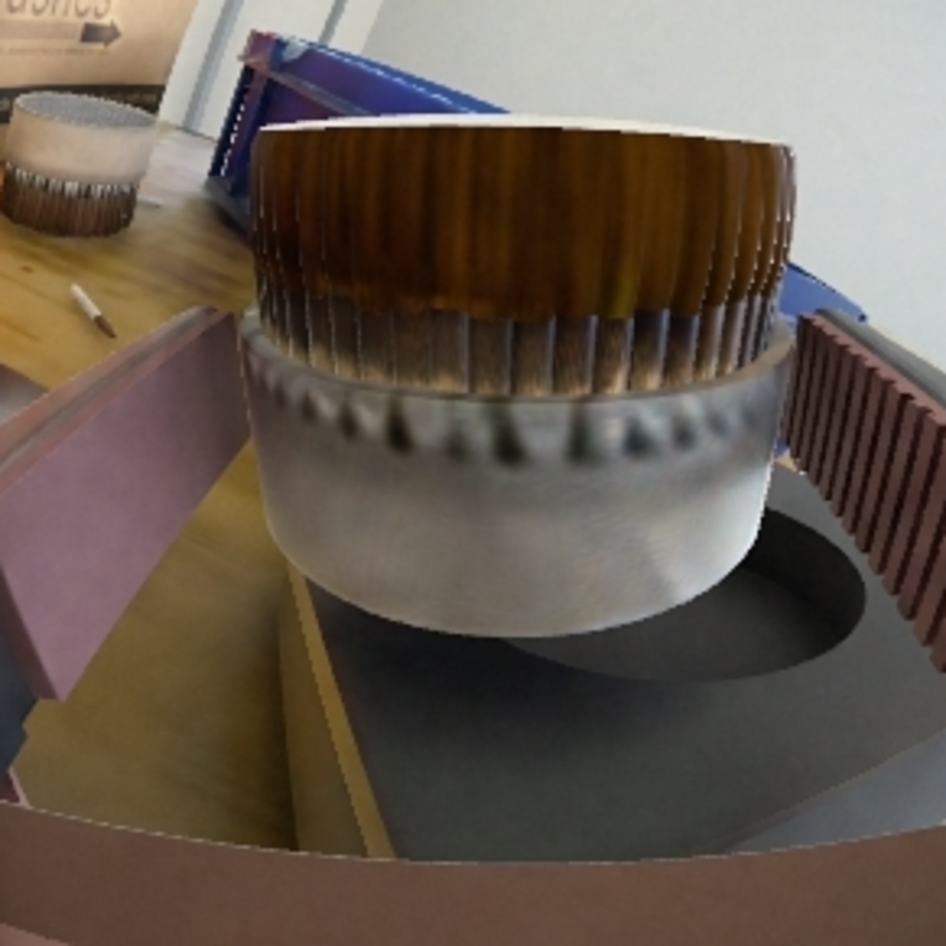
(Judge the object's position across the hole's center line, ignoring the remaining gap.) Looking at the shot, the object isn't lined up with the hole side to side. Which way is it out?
Left
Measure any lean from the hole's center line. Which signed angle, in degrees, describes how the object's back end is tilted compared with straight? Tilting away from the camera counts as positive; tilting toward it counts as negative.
-9.6°
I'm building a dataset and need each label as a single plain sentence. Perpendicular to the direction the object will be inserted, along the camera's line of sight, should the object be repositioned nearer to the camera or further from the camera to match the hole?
It should be repositioned further from the camera.
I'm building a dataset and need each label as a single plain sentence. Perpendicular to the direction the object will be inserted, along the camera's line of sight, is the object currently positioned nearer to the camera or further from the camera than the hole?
It is positioned nearer to the camera.
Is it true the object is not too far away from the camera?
Yes
